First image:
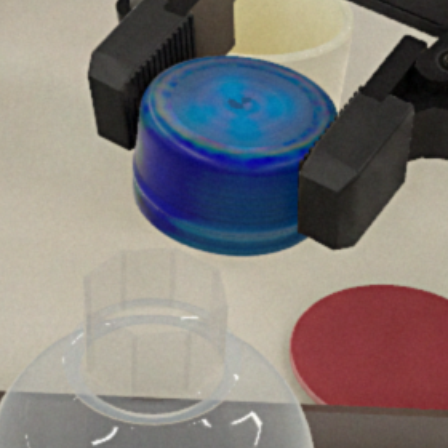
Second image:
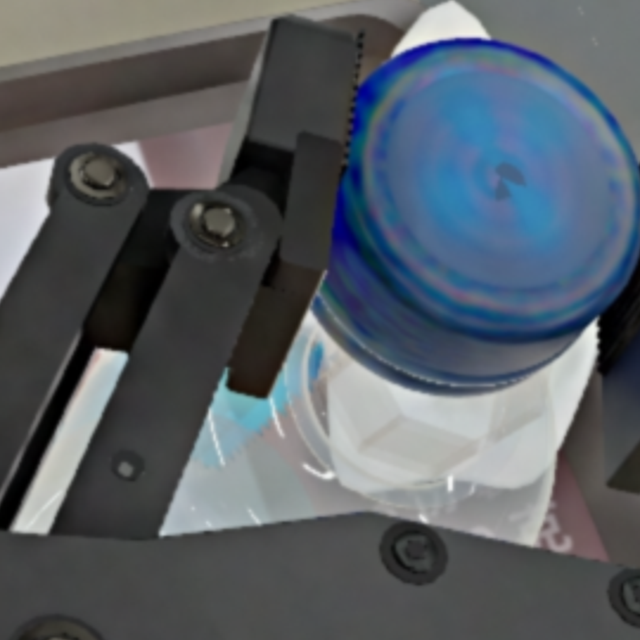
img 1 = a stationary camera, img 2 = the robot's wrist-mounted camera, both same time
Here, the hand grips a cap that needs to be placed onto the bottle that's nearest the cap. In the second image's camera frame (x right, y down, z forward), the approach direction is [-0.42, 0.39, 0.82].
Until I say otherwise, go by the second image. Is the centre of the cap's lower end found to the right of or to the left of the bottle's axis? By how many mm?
left, 13 mm

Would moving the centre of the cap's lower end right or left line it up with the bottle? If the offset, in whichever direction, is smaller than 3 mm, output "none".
right

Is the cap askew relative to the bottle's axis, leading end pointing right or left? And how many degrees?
right, 4 degrees

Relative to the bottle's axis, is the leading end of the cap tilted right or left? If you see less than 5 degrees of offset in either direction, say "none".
none

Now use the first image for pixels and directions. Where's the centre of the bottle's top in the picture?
x=154, y=291

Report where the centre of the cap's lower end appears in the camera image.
x=230, y=193

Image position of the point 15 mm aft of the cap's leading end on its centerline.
x=240, y=116

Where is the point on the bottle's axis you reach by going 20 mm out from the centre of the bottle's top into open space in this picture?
x=157, y=197

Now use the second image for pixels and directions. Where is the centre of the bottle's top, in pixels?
x=458, y=343

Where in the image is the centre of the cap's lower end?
x=439, y=249

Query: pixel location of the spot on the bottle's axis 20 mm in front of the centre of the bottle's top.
x=533, y=285

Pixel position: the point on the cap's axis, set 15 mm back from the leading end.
x=492, y=186

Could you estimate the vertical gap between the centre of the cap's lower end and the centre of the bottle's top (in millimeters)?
25 mm

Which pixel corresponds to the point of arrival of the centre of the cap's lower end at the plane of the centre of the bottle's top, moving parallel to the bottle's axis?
x=354, y=327

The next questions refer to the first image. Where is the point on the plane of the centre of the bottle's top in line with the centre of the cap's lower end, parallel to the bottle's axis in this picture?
x=222, y=314

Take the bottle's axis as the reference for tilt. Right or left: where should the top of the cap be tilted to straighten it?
left

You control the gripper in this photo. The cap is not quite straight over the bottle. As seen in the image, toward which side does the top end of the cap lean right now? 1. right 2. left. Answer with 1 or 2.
1
